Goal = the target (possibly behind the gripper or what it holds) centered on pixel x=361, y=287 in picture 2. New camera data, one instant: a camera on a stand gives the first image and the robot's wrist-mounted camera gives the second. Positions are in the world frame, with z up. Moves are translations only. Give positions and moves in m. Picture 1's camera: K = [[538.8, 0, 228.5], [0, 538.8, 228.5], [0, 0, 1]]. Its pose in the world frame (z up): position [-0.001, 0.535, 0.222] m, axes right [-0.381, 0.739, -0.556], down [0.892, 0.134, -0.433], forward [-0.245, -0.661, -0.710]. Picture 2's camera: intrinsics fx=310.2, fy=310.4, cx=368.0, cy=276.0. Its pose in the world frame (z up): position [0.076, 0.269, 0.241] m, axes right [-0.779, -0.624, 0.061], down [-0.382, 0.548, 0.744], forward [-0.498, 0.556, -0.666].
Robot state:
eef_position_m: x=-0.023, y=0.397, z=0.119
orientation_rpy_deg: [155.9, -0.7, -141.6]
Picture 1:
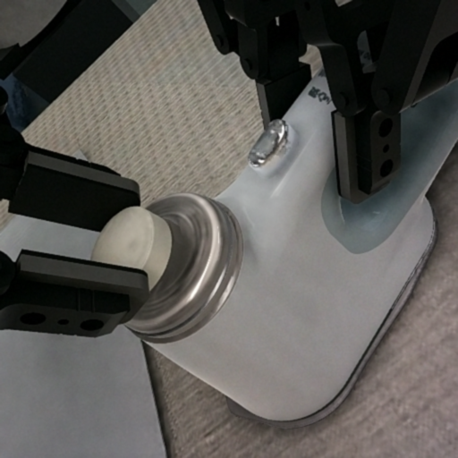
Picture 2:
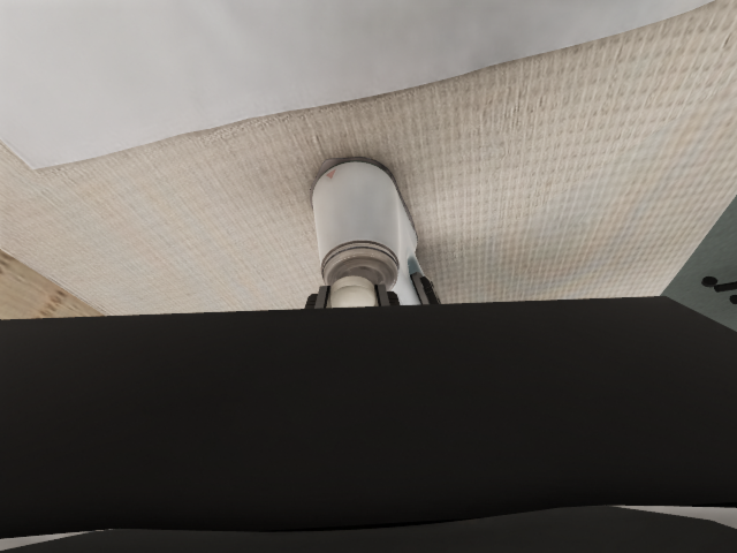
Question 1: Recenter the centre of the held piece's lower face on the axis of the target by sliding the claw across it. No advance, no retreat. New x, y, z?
x=-0.028, y=0.393, z=0.119
